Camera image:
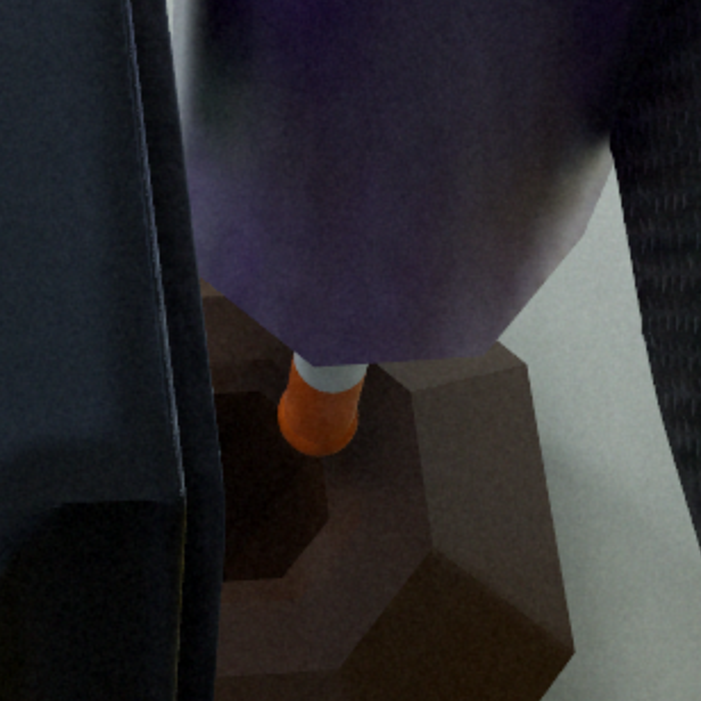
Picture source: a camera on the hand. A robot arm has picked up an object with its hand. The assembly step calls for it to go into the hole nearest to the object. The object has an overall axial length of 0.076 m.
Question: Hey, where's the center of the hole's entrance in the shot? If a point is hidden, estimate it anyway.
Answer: [236, 479]
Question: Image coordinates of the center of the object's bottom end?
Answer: [315, 428]
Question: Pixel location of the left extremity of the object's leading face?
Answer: [277, 428]
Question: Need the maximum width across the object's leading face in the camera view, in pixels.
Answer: 75
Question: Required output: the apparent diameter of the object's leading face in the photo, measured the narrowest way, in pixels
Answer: 70
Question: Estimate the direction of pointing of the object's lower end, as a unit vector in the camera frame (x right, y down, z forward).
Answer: [0.02, 0.50, 0.87]
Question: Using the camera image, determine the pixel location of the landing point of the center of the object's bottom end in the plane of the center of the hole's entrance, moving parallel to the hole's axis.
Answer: [310, 434]
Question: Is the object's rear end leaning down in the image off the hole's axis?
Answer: no
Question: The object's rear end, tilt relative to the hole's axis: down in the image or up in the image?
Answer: up
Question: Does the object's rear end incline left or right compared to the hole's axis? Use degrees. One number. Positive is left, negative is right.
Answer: 6
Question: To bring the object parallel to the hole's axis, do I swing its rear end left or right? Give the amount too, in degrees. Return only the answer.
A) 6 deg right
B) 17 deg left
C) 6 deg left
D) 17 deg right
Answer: A
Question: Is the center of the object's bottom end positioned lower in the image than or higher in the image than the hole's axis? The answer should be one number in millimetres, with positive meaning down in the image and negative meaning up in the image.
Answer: -3
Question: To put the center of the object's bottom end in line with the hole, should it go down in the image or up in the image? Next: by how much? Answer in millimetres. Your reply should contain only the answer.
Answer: 3 mm down
